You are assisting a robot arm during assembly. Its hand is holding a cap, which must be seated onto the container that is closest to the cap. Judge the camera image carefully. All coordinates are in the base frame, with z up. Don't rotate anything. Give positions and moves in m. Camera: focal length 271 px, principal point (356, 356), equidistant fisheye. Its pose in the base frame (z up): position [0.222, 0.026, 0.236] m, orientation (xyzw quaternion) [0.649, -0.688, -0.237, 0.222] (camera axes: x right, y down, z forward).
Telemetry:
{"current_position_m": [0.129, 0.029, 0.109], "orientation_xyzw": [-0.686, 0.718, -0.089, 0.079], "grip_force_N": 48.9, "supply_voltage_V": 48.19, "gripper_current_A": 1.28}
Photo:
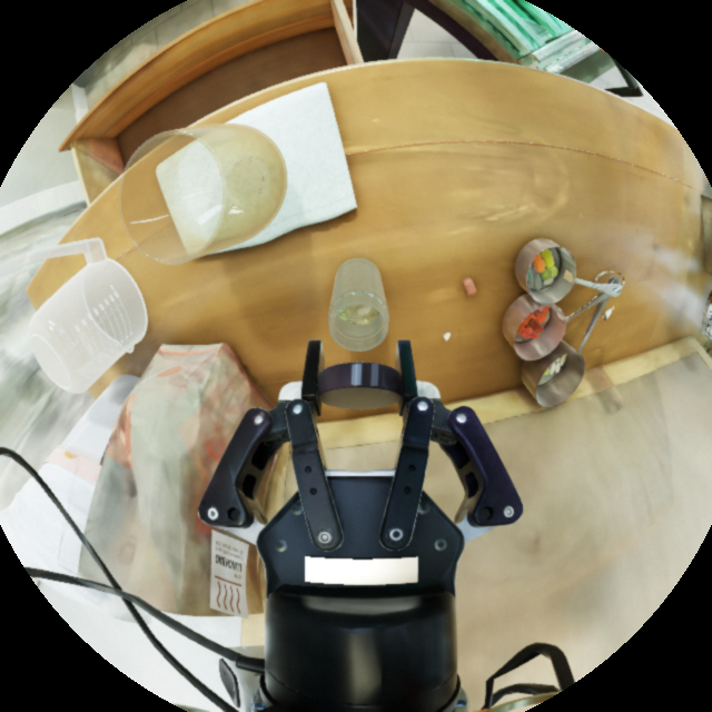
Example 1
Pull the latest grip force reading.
48.9 N
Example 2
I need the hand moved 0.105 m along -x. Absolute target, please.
[0.024, 0.029, 0.109]
